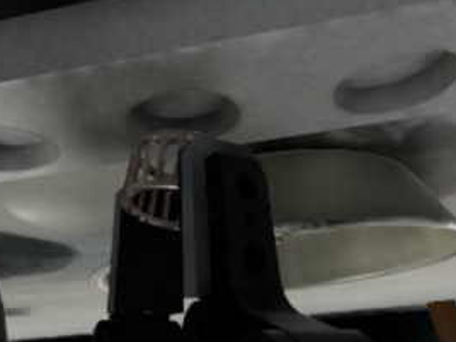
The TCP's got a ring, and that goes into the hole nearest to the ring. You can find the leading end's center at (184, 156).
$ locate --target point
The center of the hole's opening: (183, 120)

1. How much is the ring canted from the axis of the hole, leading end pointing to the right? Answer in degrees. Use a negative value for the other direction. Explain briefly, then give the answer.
Leading end at (184, 156)
10 mm back along its center line: (180, 186)
If it were straight, that would be at (186, 187)
The difference has a component of 6.2 px to the left
At about 3.29 px/mm, that's 6.2 / 3.29 = 1.9 mm
Its rear end leans asin(1.9 / 10) = 11° that way, so its leading end points to the right
Final answer: 11
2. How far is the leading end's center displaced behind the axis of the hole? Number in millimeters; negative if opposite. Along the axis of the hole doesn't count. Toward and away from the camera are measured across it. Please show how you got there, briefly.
Leading end at (184, 156), hole at (183, 120)
Gap along the axis ≈ 11.6 mm
Pushed straight in, it lands at (182, 123)
Its miss has a component of 2.7 px away from the viewer
Scale that way ≈ 1.36 px/mm
Offset = 2.7 / 1.36 = 2.0 mm
Final answer: 2.0
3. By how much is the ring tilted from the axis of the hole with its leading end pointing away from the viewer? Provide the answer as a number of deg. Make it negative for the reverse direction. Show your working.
Leading end at (184, 156)
10 mm back along its center line: (180, 186)
If it were straight, that would be at (186, 187)
The difference has a component of 1.1 px toward the viewer
At about 1.07 px/mm, that's 1.1 / 1.07 = 1.0 mm
Its rear end leans asin(1.0 / 10) = 6° that way, so its leading end points away from the viewer
Final answer: 6
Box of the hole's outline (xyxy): [125, 91, 241, 144]
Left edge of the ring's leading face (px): (133, 151)
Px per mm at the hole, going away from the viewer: 1.4
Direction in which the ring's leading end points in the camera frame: [0.12, -0.76, 0.64]
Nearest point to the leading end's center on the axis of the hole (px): (186, 153)
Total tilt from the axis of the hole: 12 degrees
